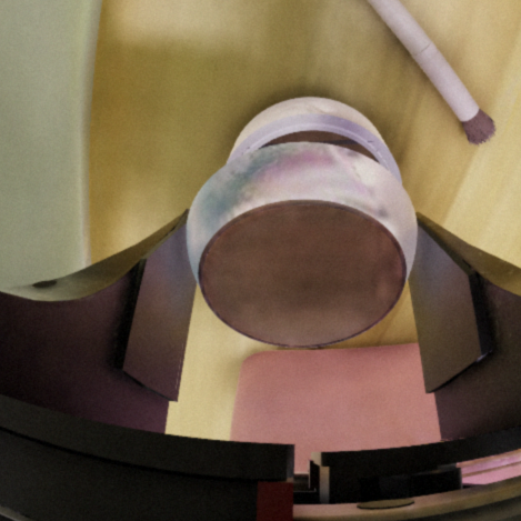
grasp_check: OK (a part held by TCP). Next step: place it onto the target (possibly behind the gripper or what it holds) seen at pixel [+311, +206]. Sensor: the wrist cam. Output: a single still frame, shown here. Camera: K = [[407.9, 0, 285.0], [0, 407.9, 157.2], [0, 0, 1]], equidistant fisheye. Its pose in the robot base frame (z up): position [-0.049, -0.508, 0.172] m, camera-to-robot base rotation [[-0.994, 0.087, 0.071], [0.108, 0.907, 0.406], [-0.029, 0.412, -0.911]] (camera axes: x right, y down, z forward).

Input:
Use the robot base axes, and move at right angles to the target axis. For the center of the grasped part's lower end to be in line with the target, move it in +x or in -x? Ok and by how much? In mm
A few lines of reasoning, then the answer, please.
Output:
Move right ≈ 4.0 mm, along [-1.00, 0.06, 0.00]
Move away from the camera ≈ 5.0 mm, along [0.06, 1.00, 0.00]
x: 4.0 × -1.0 + 5.0 × 0.06 = -3.7 mm
Answer: 3.7 mm -x
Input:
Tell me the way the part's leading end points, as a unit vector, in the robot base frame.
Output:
[0.00, -0.06, -1.00]
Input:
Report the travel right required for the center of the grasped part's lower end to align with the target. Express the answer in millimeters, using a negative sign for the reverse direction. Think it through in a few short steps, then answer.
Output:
Leading end at [301, 248], target at [311, 206]
Gap along the axis ≈ 34.1 mm
Pushed straight on, it lands at [301, 196]
Its miss has a component of 9.9 px left
Scale that way ≈ 2.52 px/mm
Offset = 9.9 / 2.52 = 3.9 mm
Answer: +3.9
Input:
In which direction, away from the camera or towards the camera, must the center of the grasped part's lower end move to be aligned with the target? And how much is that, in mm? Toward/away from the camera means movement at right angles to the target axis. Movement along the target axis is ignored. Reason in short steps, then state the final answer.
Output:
Leading end at [301, 248], target at [311, 206]
Gap along the axis ≈ 34.1 mm
Pushed straight on, it lands at [301, 196]
Its miss has a component of 10.8 px towards the camera
Scale that way ≈ 2.17 px/mm
Offset = 10.8 / 2.17 = 5.0 mm
Answer: 5.0 mm away
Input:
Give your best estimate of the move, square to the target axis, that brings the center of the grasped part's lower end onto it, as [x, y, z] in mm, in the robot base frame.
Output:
[-3.7, 5.2, 0.0]
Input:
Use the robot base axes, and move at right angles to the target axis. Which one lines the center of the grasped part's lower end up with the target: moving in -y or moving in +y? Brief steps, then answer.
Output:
Move right ≈ 4.0 mm, along [-1.00, 0.06, 0.00]
Move away from the camera ≈ 5.0 mm, along [0.06, 1.00, 0.00]
y: 4.0 × 0.06 + 5.0 × 1.0 = 5.2 mm
Answer: +y
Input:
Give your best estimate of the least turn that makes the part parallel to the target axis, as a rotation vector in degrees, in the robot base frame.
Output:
[3, 0, 0]
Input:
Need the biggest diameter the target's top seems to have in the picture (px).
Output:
169
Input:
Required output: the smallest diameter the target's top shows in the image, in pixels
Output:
145
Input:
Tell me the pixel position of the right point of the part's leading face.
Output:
[416, 242]
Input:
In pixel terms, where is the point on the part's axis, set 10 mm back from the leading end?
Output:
[302, 269]
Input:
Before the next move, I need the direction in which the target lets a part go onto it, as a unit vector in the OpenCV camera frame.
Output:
[0.03, -0.41, 0.91]
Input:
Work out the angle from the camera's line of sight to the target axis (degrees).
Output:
31
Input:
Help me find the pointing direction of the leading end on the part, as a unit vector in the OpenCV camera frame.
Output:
[0.02, -0.47, 0.88]
